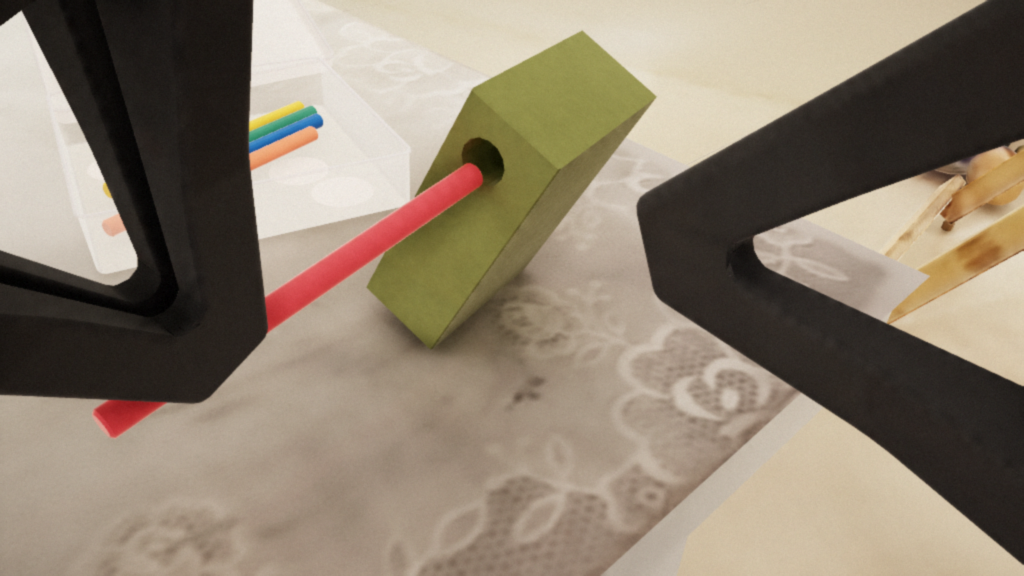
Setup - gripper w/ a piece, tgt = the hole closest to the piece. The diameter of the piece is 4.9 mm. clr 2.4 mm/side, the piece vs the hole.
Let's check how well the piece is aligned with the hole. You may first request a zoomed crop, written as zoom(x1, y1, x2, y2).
zoom(370, 100, 550, 280)
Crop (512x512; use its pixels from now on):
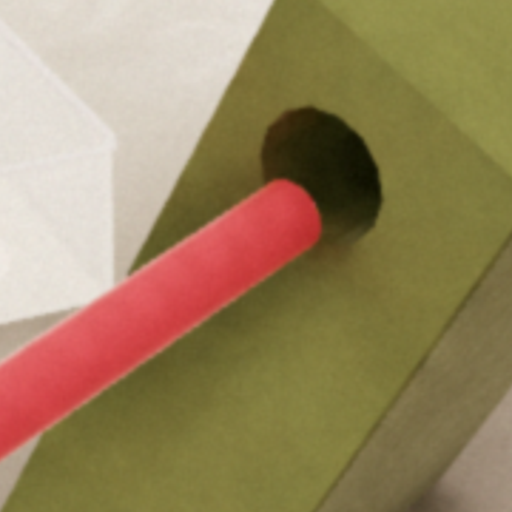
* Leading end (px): [297, 210]
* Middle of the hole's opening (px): [320, 177]
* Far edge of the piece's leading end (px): [278, 222]
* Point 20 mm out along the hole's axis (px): [127, 302]
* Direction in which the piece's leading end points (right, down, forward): [0.63, -0.53, 0.56]

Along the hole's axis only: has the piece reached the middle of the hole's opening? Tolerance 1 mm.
Yes
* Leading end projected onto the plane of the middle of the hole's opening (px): [303, 206]
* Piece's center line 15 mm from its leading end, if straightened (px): [156, 303]

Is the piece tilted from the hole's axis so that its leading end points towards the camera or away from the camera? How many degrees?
10° towards

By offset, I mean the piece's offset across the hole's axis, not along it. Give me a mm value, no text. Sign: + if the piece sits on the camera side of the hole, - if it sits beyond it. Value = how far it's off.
-2.7

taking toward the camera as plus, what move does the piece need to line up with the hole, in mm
+2.7 mm

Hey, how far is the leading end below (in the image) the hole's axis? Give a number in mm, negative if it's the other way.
1.0
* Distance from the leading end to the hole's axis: 2.9 mm
